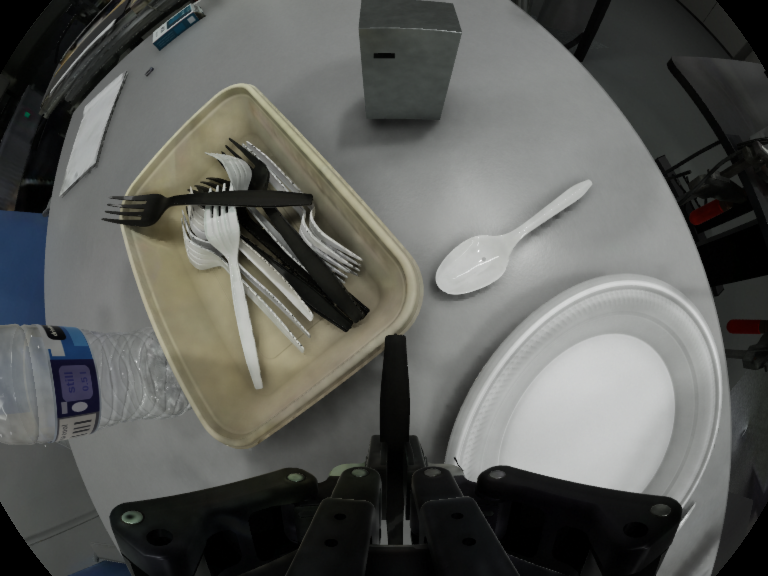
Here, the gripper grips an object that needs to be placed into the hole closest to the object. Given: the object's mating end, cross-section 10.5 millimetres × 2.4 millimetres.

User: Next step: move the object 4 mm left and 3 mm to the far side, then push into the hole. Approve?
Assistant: Not yet. Tilt the object's back end 3° to the near side, pivoting on its leading end. Twist it 2° counterclockwise, as seen from its back end. Then make that move, and guide it straight in.
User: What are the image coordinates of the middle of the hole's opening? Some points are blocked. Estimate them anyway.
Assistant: [384, 55]
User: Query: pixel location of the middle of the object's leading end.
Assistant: [395, 333]
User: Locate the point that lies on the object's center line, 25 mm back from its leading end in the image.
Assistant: [396, 396]
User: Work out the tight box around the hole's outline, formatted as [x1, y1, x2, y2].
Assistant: [373, 53, 395, 58]
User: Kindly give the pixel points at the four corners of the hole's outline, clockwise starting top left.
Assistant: [373, 53], [395, 53], [395, 58], [373, 58]
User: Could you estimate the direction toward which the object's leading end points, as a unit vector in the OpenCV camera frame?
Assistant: [-0.02, -1.00, 0.08]
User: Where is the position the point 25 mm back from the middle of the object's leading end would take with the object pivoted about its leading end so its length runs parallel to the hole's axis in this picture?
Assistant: [395, 397]
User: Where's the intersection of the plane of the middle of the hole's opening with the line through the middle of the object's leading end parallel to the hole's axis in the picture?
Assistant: [391, 52]
